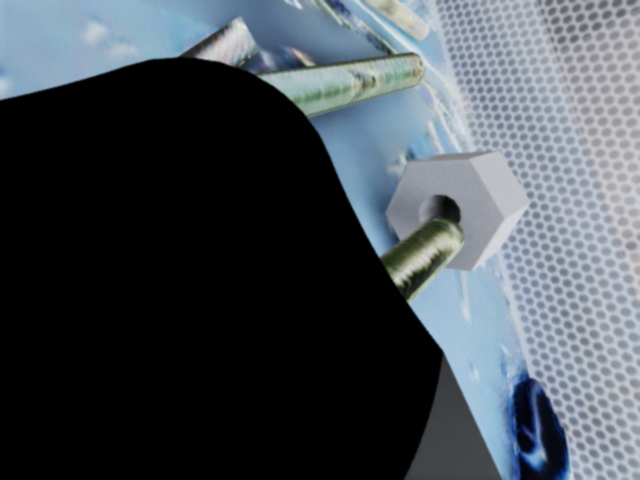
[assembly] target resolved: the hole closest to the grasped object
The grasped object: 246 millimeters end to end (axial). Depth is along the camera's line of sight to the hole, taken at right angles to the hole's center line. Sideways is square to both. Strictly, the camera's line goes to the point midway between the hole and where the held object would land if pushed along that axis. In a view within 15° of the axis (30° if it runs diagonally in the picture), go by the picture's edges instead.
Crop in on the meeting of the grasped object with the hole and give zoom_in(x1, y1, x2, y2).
zoom_in(350, 130, 590, 370)
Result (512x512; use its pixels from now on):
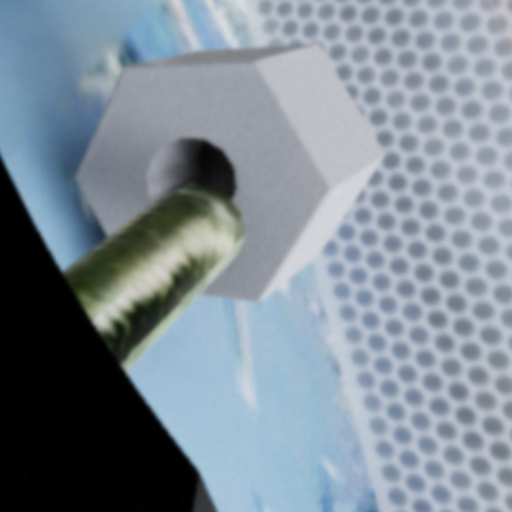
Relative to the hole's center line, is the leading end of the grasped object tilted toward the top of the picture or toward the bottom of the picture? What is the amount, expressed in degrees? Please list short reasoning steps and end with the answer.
Leading end at [196, 227]
50 mm back along its center line: [116, 300]
If it were straight, that would be at [101, 280]
The difference has a component of 24.4 px toward the bottom of the picture
At about 4.52 px/mm, that's 24.4 / 4.52 = 5.4 mm
Its tail end leans asin(5.4 / 50) = 6° that way, so its leading end points toward the top of the picture
So: Up, 6 degrees
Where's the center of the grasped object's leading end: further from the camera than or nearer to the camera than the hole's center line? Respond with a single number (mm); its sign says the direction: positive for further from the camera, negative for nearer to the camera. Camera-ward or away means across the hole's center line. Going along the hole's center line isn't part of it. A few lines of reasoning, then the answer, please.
Leading end at [196, 227], hole at [189, 182]
Gap along the axis ≈ 26.9 mm
Pushed straight in, it lands at [236, 205]
Its miss has a component of 30.0 px nearer to the camera
Scale that way ≈ 3.21 px/mm
Offset = 30.0 / 3.21 = 9.3 mm
So: -9.3
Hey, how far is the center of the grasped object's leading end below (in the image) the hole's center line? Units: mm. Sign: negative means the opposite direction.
12.0
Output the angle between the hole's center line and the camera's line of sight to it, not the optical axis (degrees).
27 degrees
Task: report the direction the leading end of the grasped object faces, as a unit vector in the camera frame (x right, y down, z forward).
[0.58, -0.33, 0.75]
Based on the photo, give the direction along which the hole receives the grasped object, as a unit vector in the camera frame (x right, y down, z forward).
[0.64, -0.24, 0.73]
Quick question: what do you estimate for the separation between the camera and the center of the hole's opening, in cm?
27.1 cm
